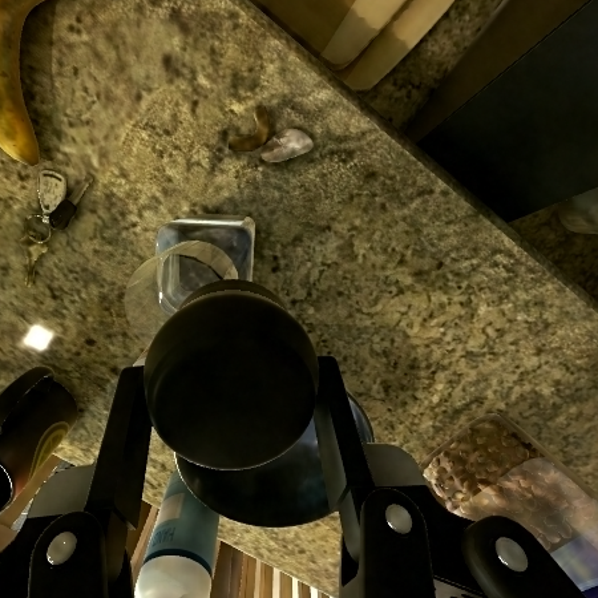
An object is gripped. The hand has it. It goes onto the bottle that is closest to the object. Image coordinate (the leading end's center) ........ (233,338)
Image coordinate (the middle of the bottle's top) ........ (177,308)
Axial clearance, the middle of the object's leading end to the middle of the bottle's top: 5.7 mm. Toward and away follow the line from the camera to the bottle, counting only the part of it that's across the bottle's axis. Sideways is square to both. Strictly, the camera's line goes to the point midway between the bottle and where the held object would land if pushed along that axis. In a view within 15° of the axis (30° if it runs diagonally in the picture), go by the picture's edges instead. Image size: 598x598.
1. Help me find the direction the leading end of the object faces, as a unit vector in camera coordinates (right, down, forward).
[-0.05, -0.32, 0.95]

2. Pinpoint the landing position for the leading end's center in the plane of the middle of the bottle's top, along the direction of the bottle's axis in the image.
(234,332)

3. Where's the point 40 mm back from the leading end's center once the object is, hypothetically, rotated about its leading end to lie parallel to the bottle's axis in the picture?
(220,402)

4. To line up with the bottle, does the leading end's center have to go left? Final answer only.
yes

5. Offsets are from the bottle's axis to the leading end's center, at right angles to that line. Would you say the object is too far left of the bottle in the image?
No

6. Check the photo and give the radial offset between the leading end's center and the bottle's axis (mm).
24.5 mm
